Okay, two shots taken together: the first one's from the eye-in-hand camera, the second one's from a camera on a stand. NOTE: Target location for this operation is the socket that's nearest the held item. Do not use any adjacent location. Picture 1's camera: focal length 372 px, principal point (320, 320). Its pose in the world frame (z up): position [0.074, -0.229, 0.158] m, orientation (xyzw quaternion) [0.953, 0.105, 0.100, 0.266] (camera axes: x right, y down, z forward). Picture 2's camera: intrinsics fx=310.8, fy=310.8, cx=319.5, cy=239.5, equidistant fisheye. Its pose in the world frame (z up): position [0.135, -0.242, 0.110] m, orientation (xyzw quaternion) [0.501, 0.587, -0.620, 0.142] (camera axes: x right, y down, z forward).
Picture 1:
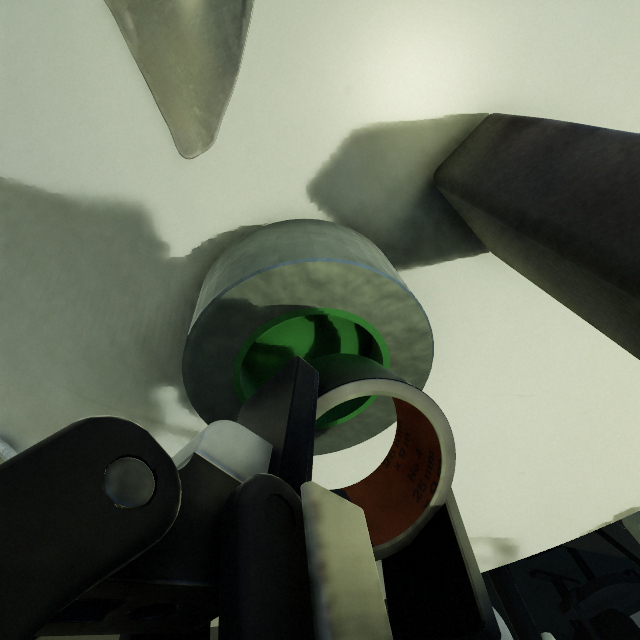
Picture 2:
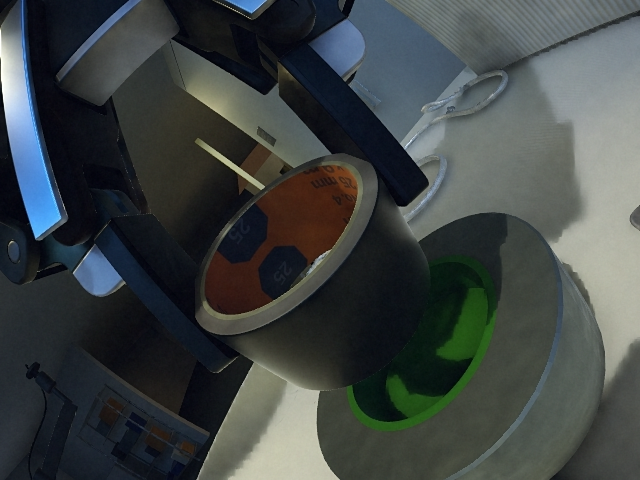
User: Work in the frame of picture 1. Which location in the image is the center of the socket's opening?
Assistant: (313, 375)
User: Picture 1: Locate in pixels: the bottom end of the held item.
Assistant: (337, 429)
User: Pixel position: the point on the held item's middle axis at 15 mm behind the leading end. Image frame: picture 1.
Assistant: (353, 453)
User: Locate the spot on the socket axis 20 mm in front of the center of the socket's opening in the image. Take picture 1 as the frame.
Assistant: (321, 418)
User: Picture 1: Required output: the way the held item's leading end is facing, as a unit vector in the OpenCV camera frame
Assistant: [-0.24, -0.14, 0.96]
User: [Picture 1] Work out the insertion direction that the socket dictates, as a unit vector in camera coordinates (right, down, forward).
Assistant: [-0.13, -0.53, 0.84]
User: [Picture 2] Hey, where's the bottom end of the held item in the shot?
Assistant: (338, 299)
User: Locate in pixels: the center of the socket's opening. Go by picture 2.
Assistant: (411, 336)
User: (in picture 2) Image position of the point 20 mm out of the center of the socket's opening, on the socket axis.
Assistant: (358, 300)
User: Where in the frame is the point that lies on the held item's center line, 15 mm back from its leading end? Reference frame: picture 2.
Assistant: (302, 262)
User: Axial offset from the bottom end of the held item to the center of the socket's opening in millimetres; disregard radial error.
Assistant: 26 mm
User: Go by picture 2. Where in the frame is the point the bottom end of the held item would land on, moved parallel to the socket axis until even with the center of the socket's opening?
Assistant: (411, 348)
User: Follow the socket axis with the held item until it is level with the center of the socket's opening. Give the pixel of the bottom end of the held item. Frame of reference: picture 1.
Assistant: (324, 372)
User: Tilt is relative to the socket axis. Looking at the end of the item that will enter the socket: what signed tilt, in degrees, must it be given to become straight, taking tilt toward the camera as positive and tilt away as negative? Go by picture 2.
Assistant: 23°
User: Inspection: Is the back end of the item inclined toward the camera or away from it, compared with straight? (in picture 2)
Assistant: The back end is inclined 23° toward the camera.
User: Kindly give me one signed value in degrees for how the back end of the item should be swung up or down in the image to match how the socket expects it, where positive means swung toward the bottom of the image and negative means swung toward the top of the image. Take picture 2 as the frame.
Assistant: +8°
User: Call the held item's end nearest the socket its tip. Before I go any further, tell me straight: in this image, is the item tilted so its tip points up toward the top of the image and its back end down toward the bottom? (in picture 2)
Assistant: No
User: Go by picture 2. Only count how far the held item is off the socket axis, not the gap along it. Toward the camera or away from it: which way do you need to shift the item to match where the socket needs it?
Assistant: Away
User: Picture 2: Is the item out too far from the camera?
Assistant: No
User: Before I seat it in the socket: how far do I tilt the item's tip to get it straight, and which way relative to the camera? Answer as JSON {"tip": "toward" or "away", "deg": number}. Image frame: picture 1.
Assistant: {"tip": "toward", "deg": 22}
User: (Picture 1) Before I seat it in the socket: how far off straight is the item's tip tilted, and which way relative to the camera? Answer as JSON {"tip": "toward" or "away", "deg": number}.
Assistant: {"tip": "away", "deg": 22}
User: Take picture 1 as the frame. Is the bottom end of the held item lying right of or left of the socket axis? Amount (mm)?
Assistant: 4 mm right
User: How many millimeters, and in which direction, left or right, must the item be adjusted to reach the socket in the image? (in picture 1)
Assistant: 4 mm, left
